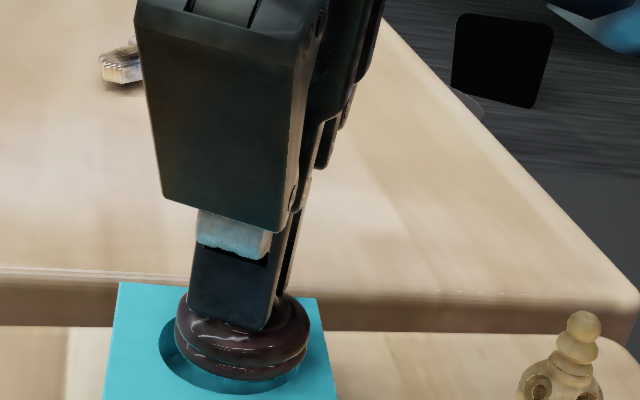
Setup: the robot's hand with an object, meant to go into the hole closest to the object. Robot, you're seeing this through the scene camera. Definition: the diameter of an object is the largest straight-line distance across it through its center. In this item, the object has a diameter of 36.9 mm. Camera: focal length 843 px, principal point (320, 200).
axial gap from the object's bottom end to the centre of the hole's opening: 2.4 mm
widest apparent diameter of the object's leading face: 132 px
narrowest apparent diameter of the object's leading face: 78 px
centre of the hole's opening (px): (230, 347)
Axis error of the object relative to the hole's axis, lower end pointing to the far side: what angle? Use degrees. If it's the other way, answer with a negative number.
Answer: 0
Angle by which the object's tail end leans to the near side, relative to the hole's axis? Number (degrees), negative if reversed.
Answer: 0
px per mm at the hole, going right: 3.6
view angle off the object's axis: 54 degrees
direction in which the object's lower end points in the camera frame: [-0.19, 0.88, 0.43]
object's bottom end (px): (239, 343)
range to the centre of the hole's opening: 24.0 cm
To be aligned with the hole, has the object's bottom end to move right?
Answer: no
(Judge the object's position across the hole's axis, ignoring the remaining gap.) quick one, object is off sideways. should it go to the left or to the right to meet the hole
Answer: to the left
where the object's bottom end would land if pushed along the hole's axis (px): (238, 350)
